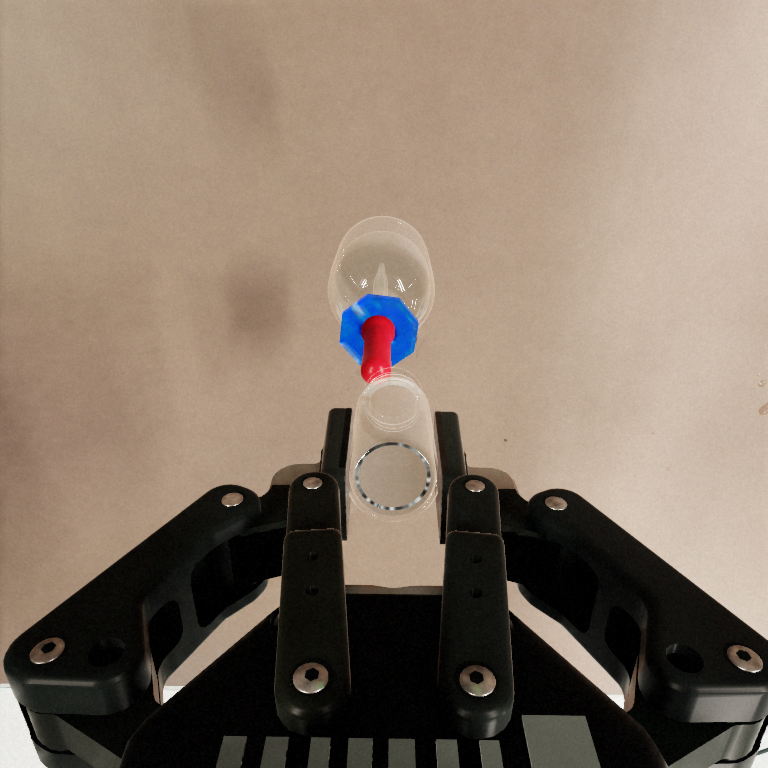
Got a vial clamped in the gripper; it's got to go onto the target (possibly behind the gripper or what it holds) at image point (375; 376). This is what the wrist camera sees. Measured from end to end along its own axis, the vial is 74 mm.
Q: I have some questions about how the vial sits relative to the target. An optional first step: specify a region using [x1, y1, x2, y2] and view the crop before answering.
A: [340, 340, 450, 450]
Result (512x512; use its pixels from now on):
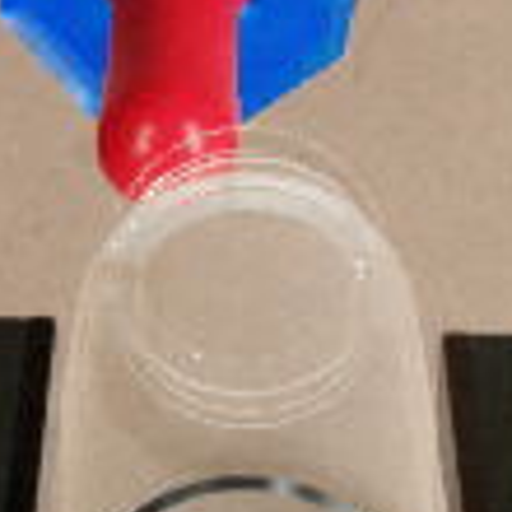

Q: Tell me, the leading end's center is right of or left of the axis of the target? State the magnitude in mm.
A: 7.1 mm right

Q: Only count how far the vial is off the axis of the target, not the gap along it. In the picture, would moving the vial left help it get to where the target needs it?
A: Yes

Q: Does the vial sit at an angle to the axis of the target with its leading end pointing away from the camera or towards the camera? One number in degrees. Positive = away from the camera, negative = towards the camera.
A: 12

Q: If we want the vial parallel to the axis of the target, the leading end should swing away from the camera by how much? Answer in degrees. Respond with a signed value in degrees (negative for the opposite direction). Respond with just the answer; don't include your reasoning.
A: -12

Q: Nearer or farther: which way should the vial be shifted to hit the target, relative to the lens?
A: Nearer

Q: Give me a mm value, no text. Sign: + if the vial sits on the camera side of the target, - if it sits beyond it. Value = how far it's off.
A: -1.6
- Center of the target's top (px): [165, 171]
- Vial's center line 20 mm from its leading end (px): [246, 341]
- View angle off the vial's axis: 19°
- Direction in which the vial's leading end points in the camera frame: [0.01, -0.31, 0.95]
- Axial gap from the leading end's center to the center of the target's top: 11.1 mm
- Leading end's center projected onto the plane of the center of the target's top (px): [246, 190]
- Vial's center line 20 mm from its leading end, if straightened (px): [245, 391]
